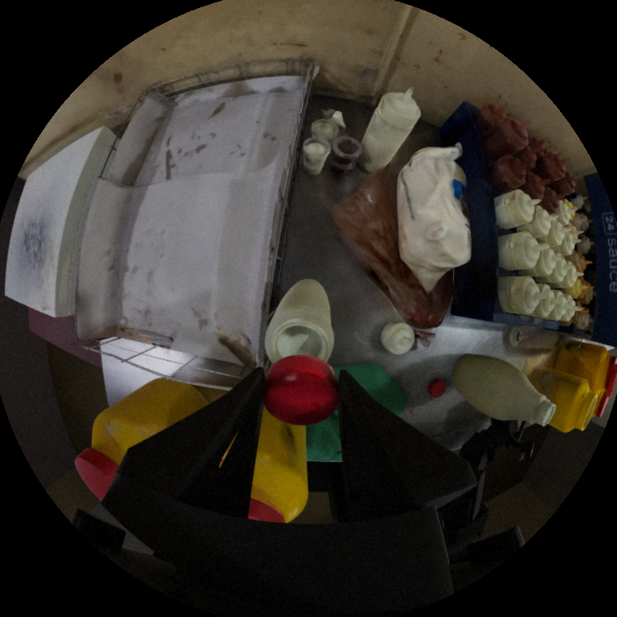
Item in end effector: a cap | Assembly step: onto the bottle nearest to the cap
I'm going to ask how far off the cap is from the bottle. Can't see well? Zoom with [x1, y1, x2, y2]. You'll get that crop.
[180, 280, 380, 480]
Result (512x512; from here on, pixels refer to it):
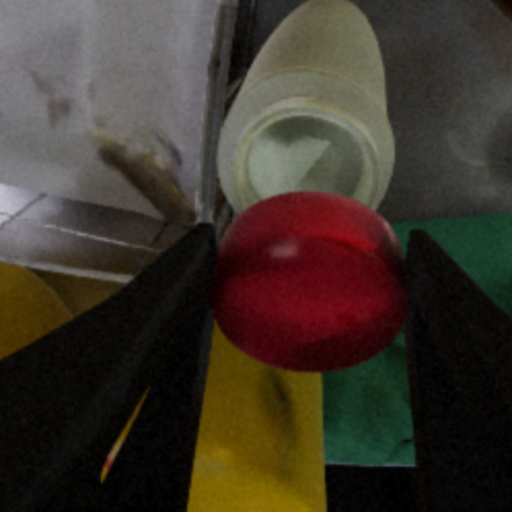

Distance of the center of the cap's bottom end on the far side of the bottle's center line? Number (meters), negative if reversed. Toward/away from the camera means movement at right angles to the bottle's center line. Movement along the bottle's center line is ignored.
+0.016

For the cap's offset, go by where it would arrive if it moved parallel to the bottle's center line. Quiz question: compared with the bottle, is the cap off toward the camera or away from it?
Away from it

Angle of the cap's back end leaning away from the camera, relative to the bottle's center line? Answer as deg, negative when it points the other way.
+17

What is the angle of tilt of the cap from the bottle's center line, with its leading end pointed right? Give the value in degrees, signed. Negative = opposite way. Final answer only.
+2
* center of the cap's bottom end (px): (310, 267)
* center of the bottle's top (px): (305, 182)
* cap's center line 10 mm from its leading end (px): (309, 300)
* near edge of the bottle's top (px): (305, 105)
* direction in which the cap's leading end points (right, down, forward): [0.00, -0.35, 0.94]
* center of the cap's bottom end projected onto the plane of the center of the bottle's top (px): (310, 251)
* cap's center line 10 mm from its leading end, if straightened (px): (311, 288)
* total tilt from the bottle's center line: 17°
